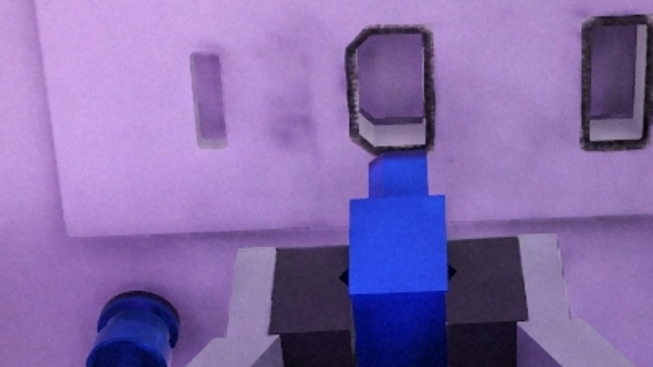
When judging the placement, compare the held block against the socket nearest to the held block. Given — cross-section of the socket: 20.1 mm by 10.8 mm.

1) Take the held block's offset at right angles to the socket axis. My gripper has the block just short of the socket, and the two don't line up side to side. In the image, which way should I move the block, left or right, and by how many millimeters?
Left, 0.7 mm

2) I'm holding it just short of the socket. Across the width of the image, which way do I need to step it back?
To the left.

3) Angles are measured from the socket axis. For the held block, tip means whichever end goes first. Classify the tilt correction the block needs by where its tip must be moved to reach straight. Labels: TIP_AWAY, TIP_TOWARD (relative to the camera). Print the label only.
TIP_AWAY

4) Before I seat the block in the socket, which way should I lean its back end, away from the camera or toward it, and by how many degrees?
Toward the camera, by 18 degrees.

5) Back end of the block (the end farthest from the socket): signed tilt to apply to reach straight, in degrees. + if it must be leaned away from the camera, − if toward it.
-18°
